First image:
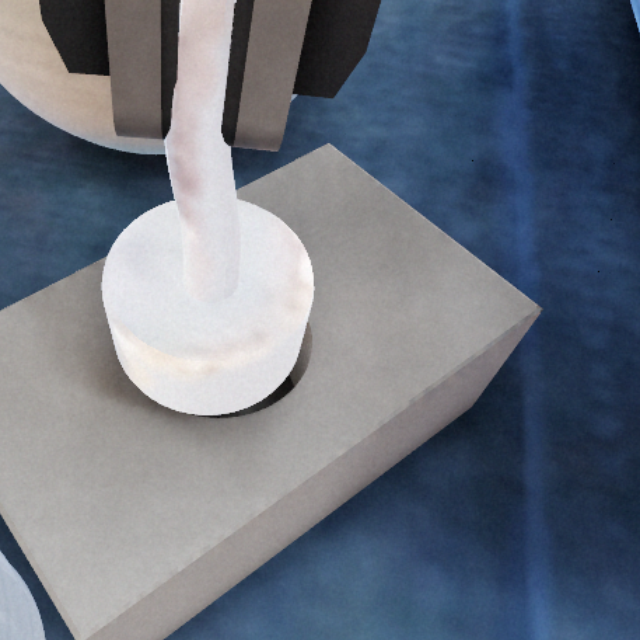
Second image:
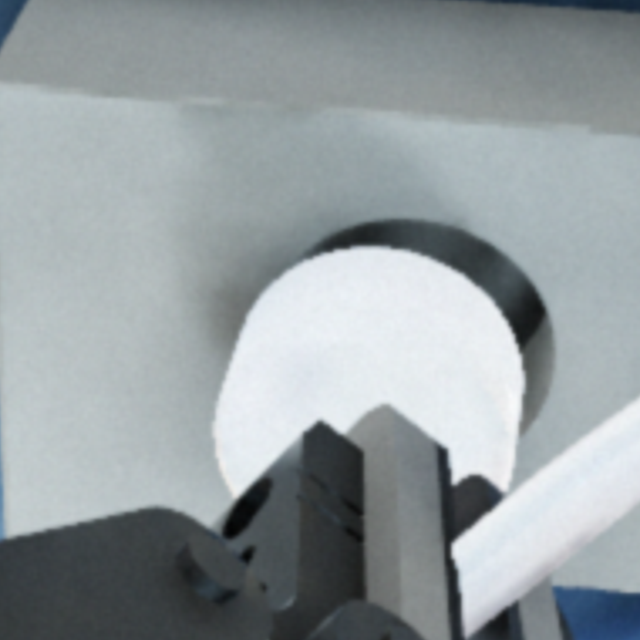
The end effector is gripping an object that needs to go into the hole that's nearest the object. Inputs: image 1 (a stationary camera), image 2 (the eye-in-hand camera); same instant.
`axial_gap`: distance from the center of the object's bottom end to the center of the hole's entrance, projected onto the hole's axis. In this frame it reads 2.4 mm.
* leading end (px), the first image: (207, 335)
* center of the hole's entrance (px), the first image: (218, 336)
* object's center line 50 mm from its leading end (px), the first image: (211, 57)
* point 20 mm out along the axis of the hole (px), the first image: (221, 252)
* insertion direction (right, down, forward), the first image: [0.00, 0.51, 0.86]
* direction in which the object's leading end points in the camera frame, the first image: [0.00, 0.43, 0.90]
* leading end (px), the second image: (381, 365)
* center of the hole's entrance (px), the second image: (406, 355)
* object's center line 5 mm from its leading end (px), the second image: (376, 391)
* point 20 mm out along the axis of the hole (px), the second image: (395, 449)
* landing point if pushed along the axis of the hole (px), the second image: (383, 354)
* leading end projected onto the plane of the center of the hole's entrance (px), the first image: (207, 343)
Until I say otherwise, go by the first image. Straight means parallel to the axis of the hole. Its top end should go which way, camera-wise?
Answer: Away from the camera.
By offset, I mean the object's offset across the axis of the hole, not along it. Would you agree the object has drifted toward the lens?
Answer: Yes
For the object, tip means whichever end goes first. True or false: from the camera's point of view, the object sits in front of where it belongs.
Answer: True
